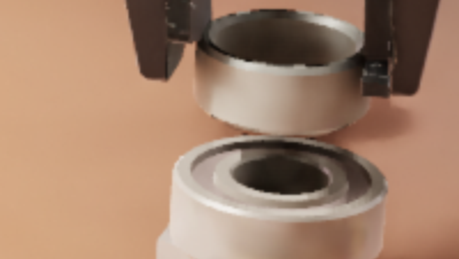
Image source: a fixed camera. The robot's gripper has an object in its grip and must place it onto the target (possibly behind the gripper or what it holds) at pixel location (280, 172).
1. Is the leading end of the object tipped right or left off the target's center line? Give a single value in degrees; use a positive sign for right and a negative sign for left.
0
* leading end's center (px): (281, 103)
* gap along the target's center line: 6.8 mm
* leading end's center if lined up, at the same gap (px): (284, 108)
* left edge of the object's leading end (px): (193, 97)
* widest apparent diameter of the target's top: 216 px
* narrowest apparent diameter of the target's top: 81 px
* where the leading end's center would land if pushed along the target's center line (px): (277, 167)
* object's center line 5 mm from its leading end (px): (284, 56)
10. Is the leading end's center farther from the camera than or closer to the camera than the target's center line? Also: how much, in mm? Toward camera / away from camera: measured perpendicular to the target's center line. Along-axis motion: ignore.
farther, 1.4 mm
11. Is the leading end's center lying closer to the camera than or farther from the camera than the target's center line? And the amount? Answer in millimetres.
farther, 1.4 mm
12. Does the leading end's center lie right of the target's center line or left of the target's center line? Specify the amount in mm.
left, 0.4 mm
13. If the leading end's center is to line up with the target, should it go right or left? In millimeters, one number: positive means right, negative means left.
0.4
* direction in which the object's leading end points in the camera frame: [-0.07, 0.91, 0.40]
